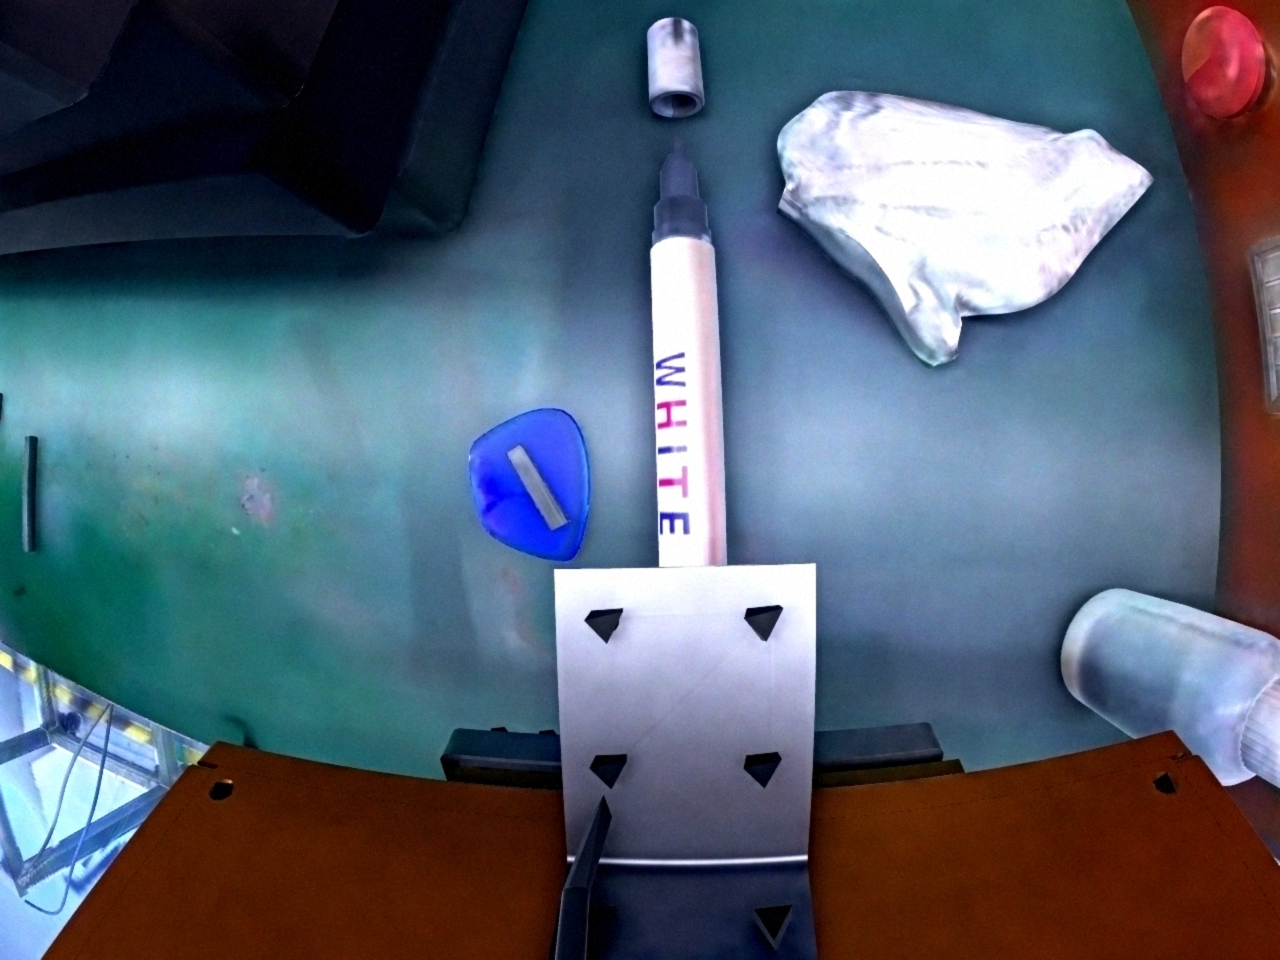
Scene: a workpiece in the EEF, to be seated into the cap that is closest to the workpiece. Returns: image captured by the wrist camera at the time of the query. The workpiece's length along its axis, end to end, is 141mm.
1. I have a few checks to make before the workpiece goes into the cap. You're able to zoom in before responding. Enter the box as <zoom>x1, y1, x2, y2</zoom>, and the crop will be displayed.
<zoom>560, 30, 790, 260</zoom>
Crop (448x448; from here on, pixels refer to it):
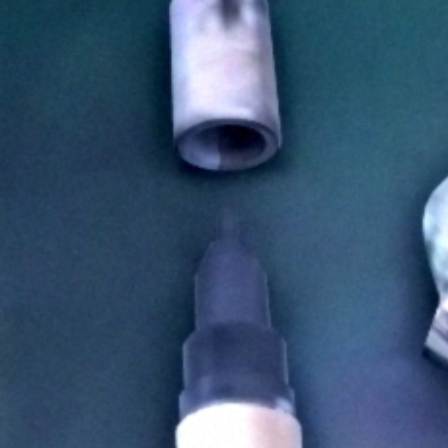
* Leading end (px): [226, 207]
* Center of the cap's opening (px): [227, 145]
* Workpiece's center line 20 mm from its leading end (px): [233, 330]
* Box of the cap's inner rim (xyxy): [188, 124, 266, 164]
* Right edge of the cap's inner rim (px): [267, 143]
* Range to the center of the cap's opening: 18.7 cm
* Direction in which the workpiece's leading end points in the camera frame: [-0.03, -1.00, 0.03]
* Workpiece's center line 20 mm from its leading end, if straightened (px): [233, 333]
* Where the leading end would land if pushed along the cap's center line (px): [222, 138]

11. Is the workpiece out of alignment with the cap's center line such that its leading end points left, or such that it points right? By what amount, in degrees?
0°

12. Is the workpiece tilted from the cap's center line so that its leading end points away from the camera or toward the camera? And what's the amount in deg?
Away, 3°

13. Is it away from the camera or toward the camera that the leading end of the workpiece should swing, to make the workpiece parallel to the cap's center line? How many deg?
Toward, 3°

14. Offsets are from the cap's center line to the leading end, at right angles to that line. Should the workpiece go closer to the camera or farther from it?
Farther
